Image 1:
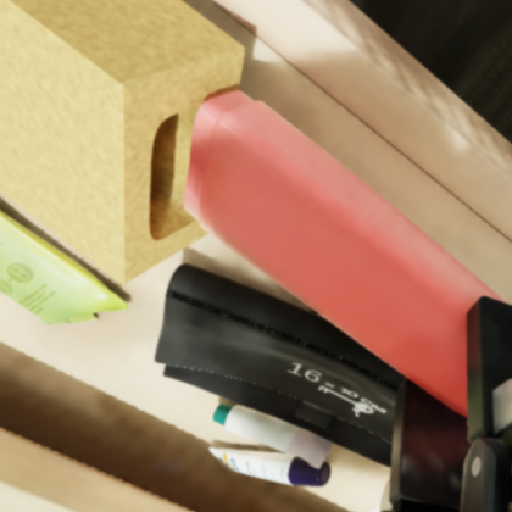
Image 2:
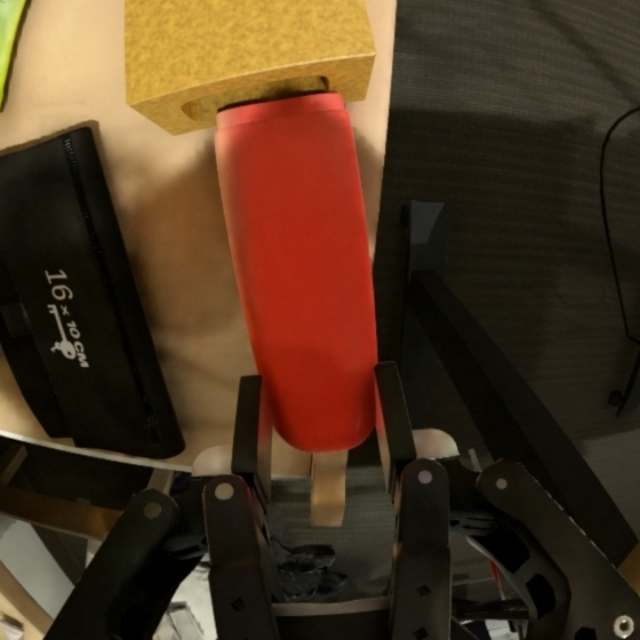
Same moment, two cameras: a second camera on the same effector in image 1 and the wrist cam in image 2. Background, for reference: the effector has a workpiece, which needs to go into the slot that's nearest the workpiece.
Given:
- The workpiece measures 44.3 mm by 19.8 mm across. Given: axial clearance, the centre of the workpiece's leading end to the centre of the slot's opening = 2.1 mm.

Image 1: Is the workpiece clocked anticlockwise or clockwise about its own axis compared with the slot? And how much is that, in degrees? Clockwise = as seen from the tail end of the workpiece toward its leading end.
Clockwise, 0.5°
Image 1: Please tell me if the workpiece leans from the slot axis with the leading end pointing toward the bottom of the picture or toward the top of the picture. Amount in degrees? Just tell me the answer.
Up, 0.5°
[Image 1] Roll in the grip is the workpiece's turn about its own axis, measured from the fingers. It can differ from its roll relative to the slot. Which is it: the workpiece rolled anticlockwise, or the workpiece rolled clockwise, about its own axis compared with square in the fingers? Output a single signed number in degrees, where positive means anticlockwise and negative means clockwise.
1.1
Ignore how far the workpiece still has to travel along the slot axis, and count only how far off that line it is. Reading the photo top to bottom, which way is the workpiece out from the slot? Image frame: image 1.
Toward the top
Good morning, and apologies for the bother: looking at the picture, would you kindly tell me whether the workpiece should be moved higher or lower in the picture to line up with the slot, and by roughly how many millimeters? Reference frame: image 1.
Lower, by 10.3 mm
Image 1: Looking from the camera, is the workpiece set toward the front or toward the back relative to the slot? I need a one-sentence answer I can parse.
It is set toward the back.
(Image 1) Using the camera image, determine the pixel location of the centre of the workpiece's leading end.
(211, 154)
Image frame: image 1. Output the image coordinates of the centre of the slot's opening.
(182, 176)
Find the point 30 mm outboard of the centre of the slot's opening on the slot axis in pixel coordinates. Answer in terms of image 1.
(264, 239)
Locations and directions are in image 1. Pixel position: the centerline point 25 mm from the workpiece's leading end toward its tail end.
(279, 206)
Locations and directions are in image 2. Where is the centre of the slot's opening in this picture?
(255, 98)
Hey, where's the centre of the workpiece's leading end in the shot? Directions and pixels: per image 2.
(279, 109)
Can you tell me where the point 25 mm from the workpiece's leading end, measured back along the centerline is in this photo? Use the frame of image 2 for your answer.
(289, 180)
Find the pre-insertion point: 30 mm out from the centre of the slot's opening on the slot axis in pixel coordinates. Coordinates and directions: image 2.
(268, 189)
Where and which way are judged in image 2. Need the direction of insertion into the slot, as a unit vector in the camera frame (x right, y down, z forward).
[-0.15, -0.98, -0.12]
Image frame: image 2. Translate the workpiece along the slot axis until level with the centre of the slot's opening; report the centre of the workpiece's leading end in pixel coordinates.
(278, 103)
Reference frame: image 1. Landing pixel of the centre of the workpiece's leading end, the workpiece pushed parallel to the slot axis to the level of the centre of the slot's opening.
(206, 150)
